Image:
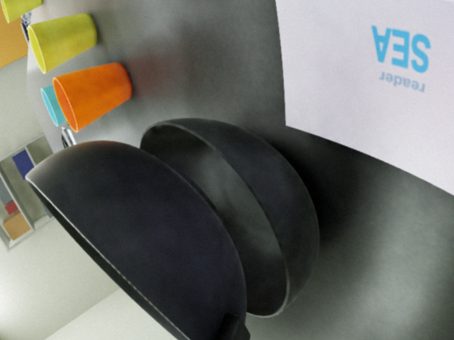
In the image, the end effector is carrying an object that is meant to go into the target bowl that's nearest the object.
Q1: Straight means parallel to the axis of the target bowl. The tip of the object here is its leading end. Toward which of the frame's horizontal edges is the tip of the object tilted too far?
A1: Toward the top edge

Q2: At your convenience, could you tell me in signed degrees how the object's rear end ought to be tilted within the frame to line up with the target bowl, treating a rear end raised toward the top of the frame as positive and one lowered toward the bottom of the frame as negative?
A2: +12°

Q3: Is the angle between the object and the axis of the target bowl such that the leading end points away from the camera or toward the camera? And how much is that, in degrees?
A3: away, 1°

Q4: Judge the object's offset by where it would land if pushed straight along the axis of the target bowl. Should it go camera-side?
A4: No.

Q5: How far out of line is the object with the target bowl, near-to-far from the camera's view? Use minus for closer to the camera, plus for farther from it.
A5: -15.4 mm

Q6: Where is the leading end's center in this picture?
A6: (176, 207)

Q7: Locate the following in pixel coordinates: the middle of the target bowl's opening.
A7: (202, 228)

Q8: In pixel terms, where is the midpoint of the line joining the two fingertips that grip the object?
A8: (229, 322)

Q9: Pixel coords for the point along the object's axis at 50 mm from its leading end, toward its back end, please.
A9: (124, 259)

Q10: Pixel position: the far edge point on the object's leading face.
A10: (161, 221)

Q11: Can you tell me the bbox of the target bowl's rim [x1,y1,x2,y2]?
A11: [143, 125, 286, 315]

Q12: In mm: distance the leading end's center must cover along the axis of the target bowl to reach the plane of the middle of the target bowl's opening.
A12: 14.6 mm

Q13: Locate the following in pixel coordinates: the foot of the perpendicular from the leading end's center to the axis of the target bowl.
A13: (187, 238)

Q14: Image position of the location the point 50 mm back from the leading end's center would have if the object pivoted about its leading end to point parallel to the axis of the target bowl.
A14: (113, 246)

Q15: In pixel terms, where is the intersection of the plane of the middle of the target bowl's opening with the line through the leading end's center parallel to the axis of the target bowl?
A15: (192, 197)
